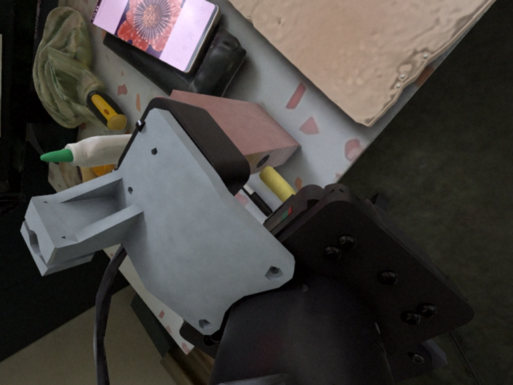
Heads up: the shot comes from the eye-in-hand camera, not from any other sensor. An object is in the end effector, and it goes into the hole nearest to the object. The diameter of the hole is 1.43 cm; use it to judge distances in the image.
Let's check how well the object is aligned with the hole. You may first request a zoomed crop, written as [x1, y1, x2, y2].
[220, 130, 320, 230]
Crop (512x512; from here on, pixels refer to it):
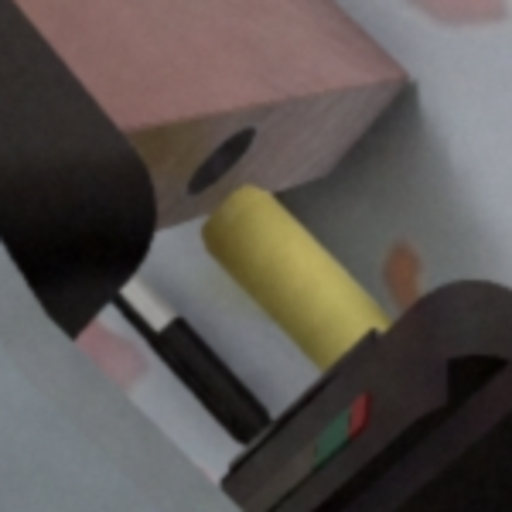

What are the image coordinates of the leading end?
(224, 208)

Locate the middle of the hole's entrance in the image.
(221, 161)

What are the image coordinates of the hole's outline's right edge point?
(255, 128)

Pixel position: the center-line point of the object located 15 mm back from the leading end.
(293, 280)

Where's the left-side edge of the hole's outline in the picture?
(187, 194)

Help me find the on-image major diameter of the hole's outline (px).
94

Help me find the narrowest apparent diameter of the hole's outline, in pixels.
25

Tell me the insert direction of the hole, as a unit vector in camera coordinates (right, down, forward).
[-0.67, -0.72, 0.19]

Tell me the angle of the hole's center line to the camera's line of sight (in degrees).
75

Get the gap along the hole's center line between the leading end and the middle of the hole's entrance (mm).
6

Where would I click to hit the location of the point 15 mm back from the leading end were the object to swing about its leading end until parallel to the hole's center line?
(292, 280)

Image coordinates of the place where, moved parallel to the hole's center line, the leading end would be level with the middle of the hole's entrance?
(196, 179)

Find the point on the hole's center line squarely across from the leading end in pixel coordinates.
(249, 190)

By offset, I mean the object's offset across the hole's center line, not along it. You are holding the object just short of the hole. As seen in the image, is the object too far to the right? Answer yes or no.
No

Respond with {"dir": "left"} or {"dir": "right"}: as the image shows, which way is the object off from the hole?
{"dir": "left"}
